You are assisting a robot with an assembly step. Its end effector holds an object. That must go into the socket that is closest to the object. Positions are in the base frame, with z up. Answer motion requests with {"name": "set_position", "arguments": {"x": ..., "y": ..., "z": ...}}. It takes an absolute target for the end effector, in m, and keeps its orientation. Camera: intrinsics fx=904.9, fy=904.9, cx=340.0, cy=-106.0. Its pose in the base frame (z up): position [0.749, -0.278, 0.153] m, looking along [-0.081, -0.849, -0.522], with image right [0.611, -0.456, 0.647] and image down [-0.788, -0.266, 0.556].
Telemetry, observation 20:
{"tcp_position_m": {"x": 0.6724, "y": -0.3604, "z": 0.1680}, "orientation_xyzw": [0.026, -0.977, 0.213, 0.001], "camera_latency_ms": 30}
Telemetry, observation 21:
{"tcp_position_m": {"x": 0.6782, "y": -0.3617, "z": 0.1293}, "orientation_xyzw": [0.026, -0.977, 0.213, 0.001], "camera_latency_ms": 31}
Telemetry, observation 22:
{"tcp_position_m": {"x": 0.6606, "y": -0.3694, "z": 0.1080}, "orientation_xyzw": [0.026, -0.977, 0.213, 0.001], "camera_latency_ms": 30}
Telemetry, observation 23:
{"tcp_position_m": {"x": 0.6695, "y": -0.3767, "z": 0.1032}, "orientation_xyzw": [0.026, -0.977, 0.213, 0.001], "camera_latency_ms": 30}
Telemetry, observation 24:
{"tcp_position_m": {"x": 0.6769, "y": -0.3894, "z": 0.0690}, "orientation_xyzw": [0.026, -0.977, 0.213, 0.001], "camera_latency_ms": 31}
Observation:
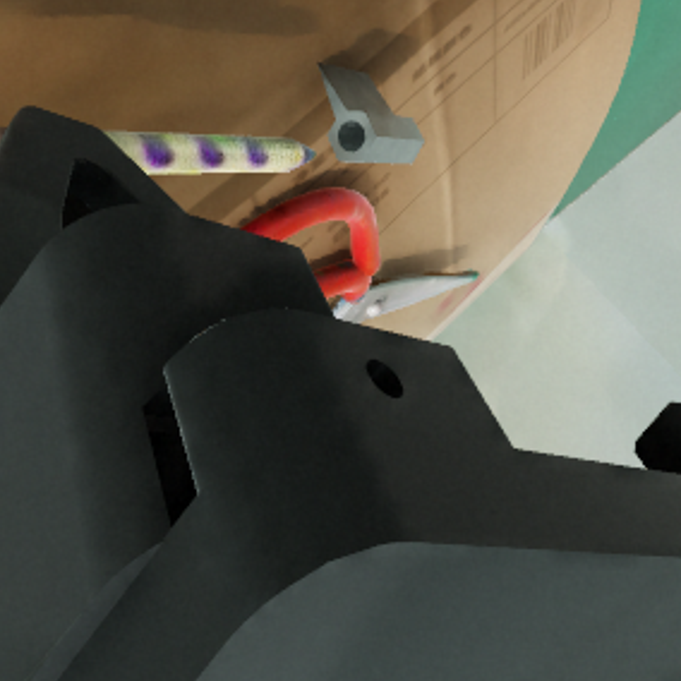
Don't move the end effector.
{"name": "set_position", "arguments": {"x": 0.6769, "y": -0.3894, "z": 0.0690}}
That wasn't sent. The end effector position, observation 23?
{"x": 0.6695, "y": -0.3767, "z": 0.1032}
